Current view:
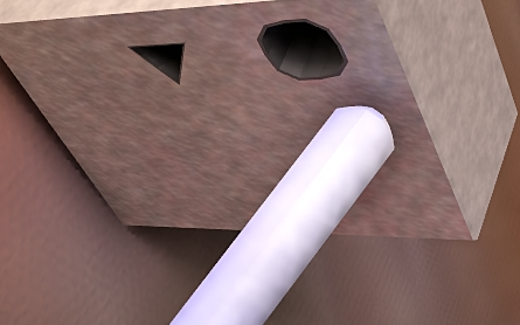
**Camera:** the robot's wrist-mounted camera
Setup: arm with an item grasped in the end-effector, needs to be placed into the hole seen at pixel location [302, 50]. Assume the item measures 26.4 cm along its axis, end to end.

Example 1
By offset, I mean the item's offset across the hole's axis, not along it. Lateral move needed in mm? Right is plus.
-9.3 mm
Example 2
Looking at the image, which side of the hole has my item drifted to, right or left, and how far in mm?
Right, 9.3 mm
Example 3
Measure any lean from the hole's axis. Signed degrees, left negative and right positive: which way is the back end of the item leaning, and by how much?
-14°
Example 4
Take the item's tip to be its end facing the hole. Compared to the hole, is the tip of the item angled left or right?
Right.
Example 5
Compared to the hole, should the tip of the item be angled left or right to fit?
Left.
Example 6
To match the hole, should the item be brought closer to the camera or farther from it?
Closer
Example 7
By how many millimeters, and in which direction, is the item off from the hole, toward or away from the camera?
4.2 mm away from the camera
